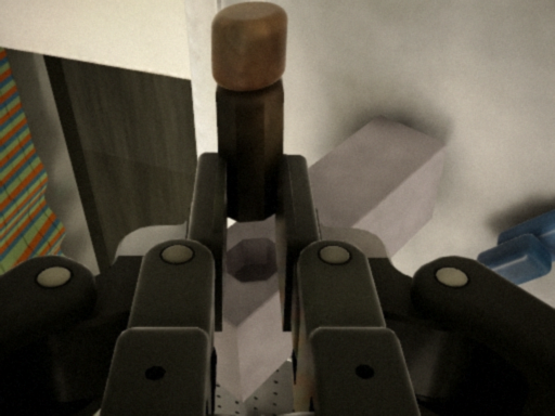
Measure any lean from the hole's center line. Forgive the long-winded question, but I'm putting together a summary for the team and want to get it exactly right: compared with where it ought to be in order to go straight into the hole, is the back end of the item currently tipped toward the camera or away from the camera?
Away

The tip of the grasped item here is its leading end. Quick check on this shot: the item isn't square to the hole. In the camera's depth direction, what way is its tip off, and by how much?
Toward the camera, 10°

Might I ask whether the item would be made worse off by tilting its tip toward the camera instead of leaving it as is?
Yes

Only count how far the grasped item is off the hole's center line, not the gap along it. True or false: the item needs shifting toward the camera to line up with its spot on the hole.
False

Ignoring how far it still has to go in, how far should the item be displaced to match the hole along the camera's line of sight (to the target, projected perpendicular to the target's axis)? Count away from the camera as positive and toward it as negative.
+2.3 mm
